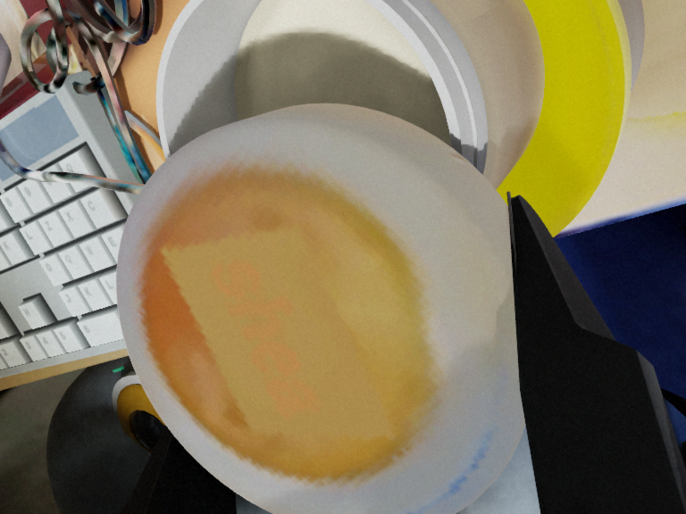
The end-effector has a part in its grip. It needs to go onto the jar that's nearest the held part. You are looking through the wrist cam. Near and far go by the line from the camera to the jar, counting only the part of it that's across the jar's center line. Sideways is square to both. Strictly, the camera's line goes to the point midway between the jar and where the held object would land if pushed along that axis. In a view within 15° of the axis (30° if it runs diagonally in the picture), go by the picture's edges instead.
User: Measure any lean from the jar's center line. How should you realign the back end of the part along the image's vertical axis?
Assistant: Tilt it down
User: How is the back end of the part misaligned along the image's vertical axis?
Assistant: Tilted up
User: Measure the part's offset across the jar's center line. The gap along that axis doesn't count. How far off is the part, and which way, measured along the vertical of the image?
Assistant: 26 mm toward the bottom
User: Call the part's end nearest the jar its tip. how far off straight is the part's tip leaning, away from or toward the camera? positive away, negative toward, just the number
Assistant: +8°
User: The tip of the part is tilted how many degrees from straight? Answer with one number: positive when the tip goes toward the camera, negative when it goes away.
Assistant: -8°
